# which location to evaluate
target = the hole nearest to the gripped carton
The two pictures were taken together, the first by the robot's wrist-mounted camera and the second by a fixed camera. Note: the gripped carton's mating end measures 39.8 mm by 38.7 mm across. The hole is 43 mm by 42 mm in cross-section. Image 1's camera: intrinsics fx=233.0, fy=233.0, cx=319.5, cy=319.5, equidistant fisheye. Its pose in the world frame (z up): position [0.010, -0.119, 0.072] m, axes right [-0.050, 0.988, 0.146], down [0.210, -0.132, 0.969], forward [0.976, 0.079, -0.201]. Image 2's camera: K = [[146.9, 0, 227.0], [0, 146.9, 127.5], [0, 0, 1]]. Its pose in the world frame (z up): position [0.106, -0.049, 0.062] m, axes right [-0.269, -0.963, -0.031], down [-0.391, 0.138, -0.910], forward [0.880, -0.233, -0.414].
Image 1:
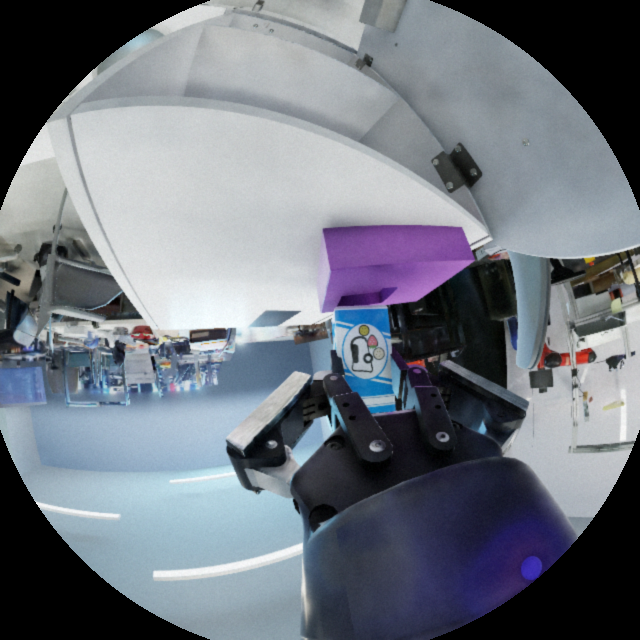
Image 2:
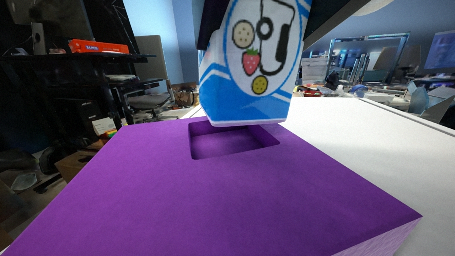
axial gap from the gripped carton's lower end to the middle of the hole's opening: 9 mm
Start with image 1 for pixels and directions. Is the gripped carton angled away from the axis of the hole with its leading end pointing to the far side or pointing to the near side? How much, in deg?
far side, 1 degree
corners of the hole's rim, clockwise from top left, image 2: (187, 122), (247, 115), (282, 144), (190, 161)
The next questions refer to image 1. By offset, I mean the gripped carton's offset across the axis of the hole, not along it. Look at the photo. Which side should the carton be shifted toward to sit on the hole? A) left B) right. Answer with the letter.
B
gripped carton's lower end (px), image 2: (237, 113)
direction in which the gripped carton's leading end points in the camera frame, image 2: [-0.06, 0.92, 0.39]
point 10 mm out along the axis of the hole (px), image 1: (368, 310)
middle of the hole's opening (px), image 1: (365, 298)
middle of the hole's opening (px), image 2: (226, 131)
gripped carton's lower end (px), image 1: (357, 311)
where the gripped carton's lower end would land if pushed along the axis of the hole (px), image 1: (355, 301)
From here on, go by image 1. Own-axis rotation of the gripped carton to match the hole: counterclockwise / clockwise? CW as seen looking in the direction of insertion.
clockwise
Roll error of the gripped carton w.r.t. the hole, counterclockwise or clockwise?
counterclockwise
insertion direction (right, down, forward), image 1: [-0.15, -0.97, 0.20]
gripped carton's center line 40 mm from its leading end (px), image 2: (244, 30)
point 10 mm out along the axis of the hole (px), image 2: (226, 114)
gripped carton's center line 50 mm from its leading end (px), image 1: (362, 376)
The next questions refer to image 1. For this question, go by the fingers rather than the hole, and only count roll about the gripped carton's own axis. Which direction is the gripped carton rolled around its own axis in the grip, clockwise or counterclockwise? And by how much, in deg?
clockwise, 1 degree
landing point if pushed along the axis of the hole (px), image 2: (237, 127)
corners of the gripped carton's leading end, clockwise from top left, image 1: (334, 306), (387, 303), (374, 315), (331, 318)
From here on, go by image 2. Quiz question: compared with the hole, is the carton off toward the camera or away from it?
Away from it
